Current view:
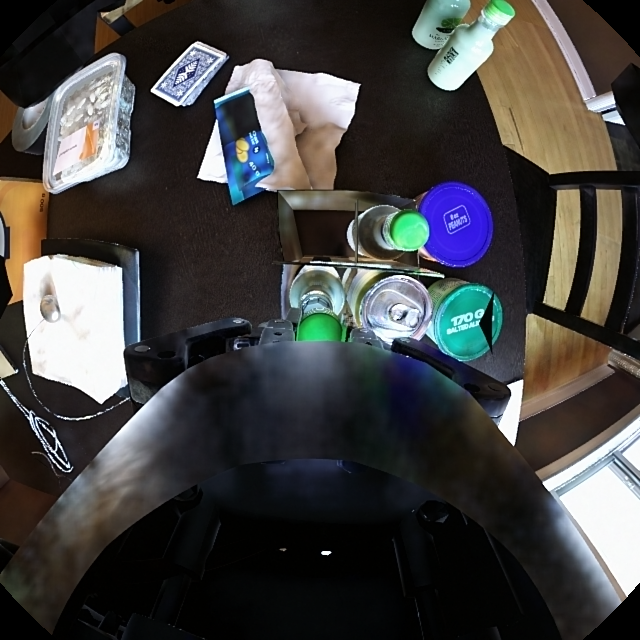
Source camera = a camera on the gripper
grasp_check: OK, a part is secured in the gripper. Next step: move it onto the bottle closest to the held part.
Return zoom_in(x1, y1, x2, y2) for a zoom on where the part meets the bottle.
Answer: zoom_in(250, 280, 350, 380)
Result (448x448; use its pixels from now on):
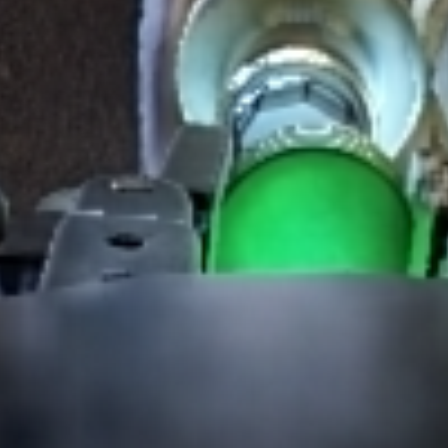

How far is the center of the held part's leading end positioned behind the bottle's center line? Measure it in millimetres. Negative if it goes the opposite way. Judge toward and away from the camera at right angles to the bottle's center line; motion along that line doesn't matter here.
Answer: 5

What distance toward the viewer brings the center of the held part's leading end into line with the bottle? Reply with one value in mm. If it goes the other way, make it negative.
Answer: 5

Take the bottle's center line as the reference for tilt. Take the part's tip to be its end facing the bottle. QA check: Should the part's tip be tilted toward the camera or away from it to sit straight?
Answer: The tip should be tilted 3° toward the camera.

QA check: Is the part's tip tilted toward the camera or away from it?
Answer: The tip is tilted 3° away from the camera.
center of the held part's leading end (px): (313, 213)
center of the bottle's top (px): (295, 164)
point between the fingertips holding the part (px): (315, 209)
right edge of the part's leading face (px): (407, 217)
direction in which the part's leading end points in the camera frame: [0.00, -0.21, 0.98]

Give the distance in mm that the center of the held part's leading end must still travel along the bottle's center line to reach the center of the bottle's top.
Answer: Can't tell exactly from nearly end-on: probably 0 to 10 mm. A look from the side would settle it.
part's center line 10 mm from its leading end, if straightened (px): (312, 236)
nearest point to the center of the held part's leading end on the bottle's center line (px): (294, 176)
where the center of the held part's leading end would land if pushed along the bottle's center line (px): (313, 200)
